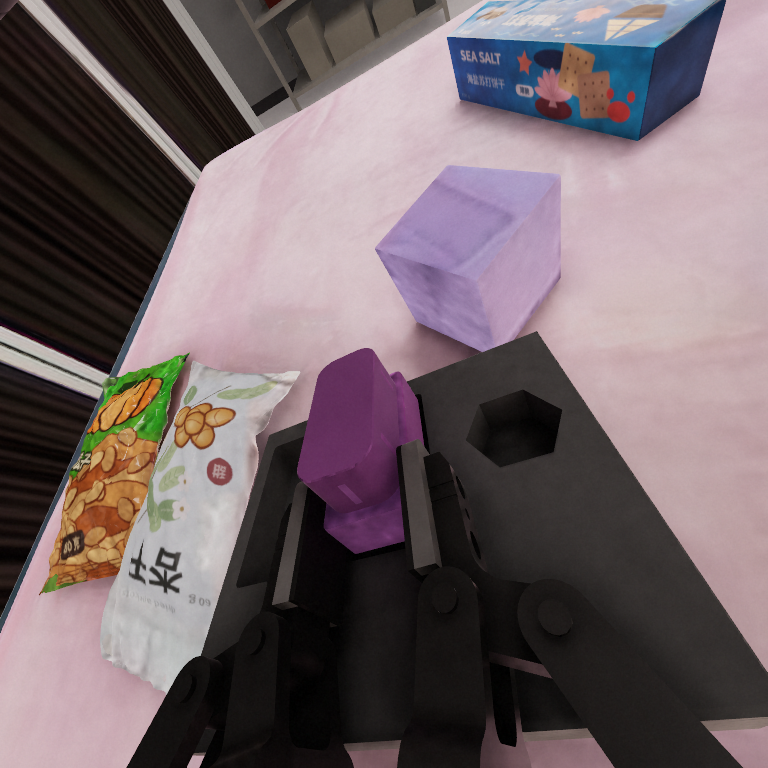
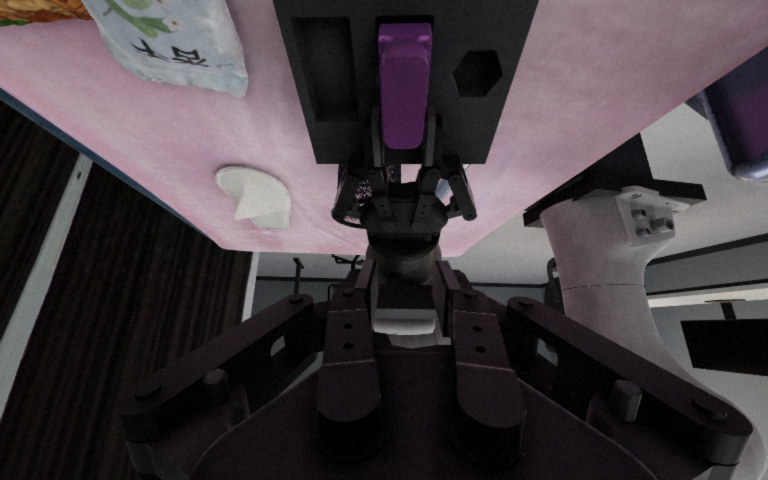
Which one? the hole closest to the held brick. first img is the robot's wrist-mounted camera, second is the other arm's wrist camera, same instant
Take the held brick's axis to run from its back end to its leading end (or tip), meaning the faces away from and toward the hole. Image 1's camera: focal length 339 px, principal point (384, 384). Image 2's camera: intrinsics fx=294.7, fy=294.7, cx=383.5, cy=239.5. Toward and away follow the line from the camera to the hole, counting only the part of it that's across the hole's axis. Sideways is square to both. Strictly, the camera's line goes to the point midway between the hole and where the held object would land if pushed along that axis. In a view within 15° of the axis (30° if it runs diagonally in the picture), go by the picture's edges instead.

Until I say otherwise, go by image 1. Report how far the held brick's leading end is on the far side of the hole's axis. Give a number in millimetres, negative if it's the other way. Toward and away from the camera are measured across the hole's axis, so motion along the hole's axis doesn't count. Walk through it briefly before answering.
Image 1: leading end at (390, 464), hole at (389, 464)
Image 2: leading end at (403, 79), hole at (402, 75)
Let g be the gap along the axis, d the offset away from image 1's camera, and s the offset to the right in image 1
s ≈ 0.2 mm
In image 1 it looks -0.1 mm out along the axis: 0.68 g + 0.73 d = -0.1
In image 2 it looks 1.8 mm out along the axis: 0.44 g - 0.79 d - 0.42 s = 1.8
Solving: g = 1.5 mm, d = -1.5 mm
Answer: -1.5
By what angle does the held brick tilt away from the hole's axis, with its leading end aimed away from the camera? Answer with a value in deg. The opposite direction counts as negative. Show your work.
Leading end at (390, 464)
30 mm back along its center line: (350, 416)
If it were straight, that would be at (351, 417)
The difference has a component of 1.6 px away from the camera
At about 1.78 px/mm, that's 1.6 / 1.78 = 0.9 mm
Its back end leans asin(0.9 / 30) = 2° that way, so its leading end points towards the camera
Answer: -2
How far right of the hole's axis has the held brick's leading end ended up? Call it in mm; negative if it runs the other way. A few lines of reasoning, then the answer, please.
Leading end at (390, 464), hole at (389, 464)
Gap along the axis ≈ 1.5 mm
Pushed straight in, it lands at (391, 466)
Its miss has a component of 0.6 px right
Scale that way ≈ 2.56 px/mm
Offset = 0.6 / 2.56 = 0.2 mm
Answer: +0.2
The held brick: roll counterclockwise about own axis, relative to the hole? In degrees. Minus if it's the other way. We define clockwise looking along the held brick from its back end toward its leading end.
+1
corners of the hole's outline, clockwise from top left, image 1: (355, 417), (420, 392), (443, 539), (346, 562)
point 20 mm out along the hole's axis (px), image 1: (365, 435)
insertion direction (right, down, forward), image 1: [0.45, 0.67, 0.59]
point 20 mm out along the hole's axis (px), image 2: (402, 92)
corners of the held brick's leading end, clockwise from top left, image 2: (379, 23), (431, 22), (423, 122), (383, 122)
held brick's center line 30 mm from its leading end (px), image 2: (403, 102)
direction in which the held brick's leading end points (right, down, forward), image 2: [0.04, -0.81, 0.59]
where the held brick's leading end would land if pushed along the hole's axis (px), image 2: (403, 77)
